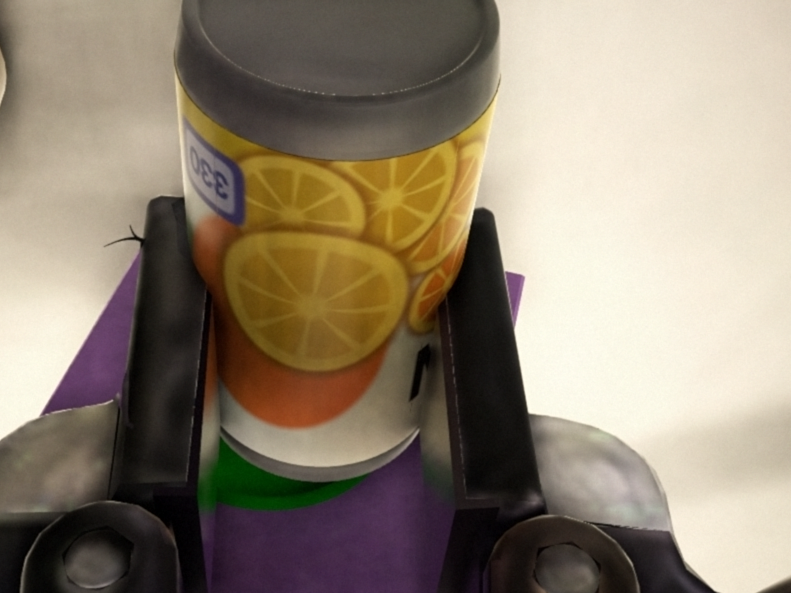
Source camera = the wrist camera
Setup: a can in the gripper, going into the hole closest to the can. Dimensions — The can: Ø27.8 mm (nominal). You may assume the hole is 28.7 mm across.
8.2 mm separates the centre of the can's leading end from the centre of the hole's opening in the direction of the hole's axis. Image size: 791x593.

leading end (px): [317, 388]
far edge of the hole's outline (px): [276, 326]
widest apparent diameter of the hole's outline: 224 px
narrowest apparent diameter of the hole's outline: 170 px
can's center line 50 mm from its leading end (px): [342, 13]
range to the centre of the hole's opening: 13.4 cm
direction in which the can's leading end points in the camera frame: [-0.05, 0.62, 0.78]
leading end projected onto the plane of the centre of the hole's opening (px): [312, 432]
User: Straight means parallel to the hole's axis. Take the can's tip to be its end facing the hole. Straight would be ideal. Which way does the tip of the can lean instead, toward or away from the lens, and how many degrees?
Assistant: Away from the lens, 4°
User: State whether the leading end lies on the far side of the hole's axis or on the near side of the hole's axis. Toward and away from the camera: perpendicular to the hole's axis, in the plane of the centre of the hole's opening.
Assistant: near side
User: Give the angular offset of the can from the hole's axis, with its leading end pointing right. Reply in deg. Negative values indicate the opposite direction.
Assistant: 1
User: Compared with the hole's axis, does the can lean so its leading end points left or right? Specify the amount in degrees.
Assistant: right, 1 deg
